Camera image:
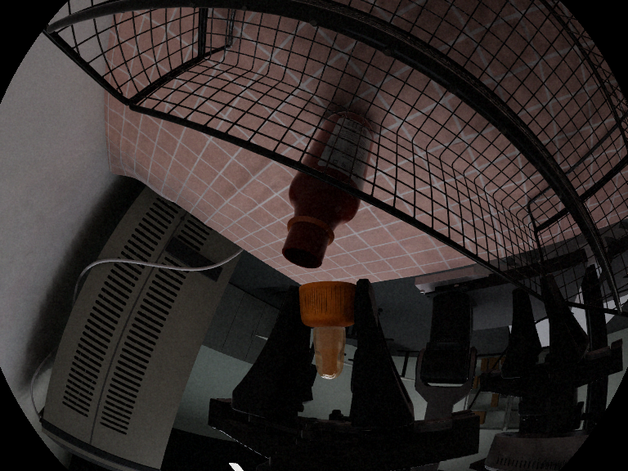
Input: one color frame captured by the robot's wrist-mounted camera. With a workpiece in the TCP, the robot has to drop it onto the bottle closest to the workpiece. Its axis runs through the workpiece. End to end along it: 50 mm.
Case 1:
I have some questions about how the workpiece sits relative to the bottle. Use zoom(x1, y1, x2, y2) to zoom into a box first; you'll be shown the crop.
zoom(230, 240, 460, 470)
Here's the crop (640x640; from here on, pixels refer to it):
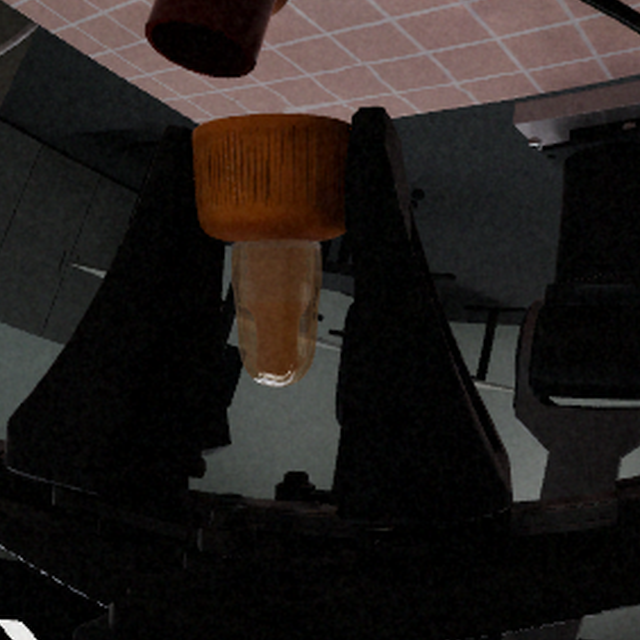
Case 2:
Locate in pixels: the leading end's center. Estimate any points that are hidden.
(274, 132)
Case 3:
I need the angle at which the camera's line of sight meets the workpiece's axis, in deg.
77°
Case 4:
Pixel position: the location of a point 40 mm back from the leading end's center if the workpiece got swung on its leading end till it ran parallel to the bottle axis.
(215, 329)
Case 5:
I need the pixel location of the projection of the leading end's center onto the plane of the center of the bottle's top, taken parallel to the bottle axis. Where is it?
(290, 77)
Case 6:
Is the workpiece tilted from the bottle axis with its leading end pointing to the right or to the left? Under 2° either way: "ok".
Left
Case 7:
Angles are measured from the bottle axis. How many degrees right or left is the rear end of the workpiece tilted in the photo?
16° right.
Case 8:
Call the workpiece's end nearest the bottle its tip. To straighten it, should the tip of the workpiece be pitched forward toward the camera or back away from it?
The tip should be pitched back away from the camera.
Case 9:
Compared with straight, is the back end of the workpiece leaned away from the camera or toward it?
Away from the camera
